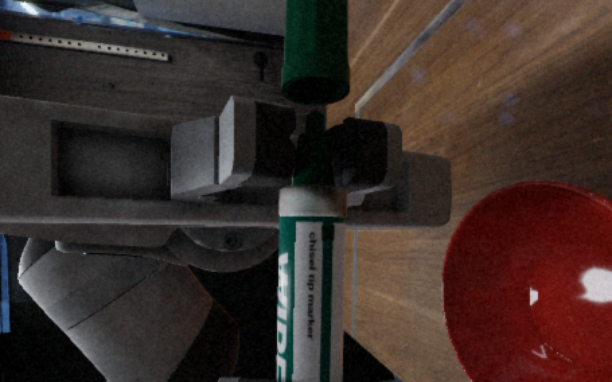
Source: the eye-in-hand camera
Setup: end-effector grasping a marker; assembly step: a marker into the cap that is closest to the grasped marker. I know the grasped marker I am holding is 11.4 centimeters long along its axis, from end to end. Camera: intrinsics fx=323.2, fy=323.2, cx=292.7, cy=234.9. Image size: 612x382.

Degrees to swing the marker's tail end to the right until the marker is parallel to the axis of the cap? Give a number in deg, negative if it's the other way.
0.5
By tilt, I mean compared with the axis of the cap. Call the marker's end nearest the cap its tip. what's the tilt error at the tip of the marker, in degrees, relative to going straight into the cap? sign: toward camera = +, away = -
+1.9°
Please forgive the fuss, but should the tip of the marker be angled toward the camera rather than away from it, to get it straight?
No
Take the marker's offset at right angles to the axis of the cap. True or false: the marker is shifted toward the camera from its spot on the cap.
True
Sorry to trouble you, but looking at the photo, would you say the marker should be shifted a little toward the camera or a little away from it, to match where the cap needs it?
away
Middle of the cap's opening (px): (315,91)
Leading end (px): (314,108)
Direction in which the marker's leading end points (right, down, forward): [0.02, -1.00, -0.02]
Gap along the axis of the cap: 5.7 mm
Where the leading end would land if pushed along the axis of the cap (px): (315,85)
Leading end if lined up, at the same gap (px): (315,113)
